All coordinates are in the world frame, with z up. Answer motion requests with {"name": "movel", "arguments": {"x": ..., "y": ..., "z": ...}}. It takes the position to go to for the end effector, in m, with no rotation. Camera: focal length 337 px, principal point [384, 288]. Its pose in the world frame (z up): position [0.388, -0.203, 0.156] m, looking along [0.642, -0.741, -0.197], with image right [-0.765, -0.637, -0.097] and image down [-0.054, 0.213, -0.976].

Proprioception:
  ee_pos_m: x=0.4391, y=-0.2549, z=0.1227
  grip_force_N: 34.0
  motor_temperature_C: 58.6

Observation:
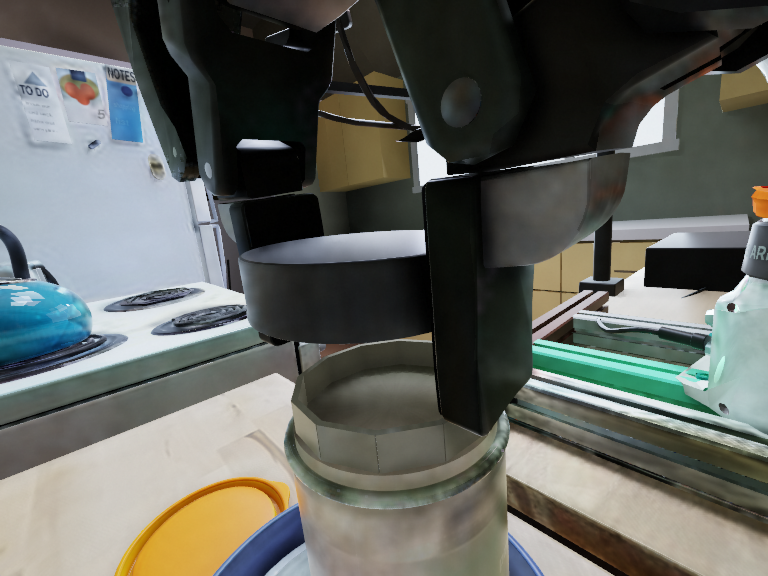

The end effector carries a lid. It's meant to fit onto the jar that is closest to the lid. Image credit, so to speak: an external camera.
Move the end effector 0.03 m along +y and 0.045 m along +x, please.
{"name": "movel", "arguments": {"x": 0.4841, "y": -0.2249, "z": 0.1227}}

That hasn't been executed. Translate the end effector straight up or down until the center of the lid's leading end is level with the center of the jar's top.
{"name": "movel", "arguments": {"x": 0.4391, "y": -0.2549, "z": 0.1053}}
